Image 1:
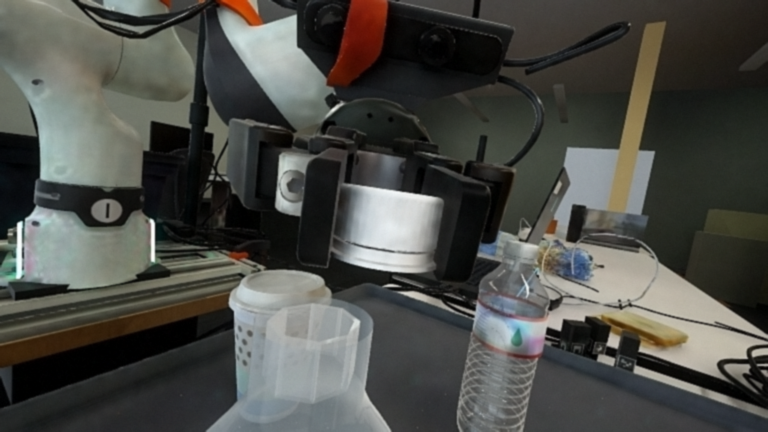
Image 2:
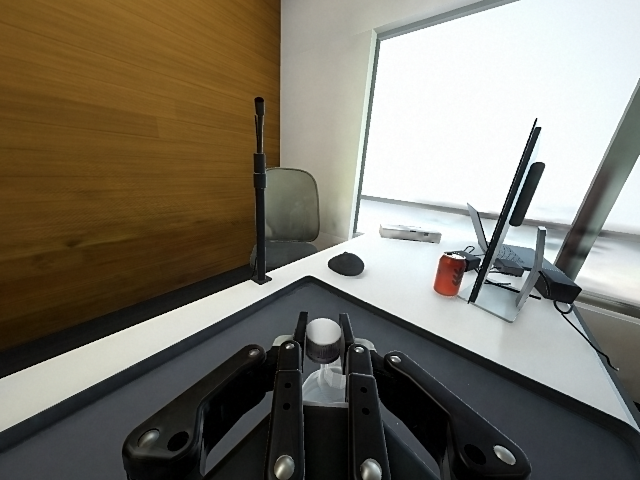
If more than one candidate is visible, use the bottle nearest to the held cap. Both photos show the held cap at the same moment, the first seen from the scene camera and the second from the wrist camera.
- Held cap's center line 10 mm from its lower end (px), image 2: (323, 337)
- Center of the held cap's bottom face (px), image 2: (322, 348)
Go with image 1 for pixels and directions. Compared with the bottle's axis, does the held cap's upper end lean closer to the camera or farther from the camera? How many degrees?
1 degree farther
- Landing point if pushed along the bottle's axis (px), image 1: (373, 321)
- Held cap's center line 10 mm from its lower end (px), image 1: (387, 217)
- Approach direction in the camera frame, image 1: [-0.13, 0.99, 0.10]
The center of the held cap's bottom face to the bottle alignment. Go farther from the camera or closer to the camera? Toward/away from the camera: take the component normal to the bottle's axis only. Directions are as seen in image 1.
Closer
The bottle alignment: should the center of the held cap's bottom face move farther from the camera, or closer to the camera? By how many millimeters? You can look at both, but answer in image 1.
3 mm closer
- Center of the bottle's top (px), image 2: (339, 363)
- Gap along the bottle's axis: 16 mm
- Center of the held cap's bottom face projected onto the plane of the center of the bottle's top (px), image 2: (320, 365)
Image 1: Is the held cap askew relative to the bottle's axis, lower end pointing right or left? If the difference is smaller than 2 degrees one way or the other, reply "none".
none
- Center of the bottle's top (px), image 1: (315, 321)
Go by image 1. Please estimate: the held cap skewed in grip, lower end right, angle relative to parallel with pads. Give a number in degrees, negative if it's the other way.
0
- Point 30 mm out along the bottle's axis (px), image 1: (330, 195)
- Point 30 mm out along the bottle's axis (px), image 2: (343, 331)
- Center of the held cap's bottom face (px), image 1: (381, 257)
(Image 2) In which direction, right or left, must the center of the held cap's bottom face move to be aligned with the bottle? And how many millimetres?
13 mm right
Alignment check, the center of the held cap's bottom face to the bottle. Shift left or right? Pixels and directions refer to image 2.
Right
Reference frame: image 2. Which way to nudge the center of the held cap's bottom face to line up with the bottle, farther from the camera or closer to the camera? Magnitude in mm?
4 mm farther
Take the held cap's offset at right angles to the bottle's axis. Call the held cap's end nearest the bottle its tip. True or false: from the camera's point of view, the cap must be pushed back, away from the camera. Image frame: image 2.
True
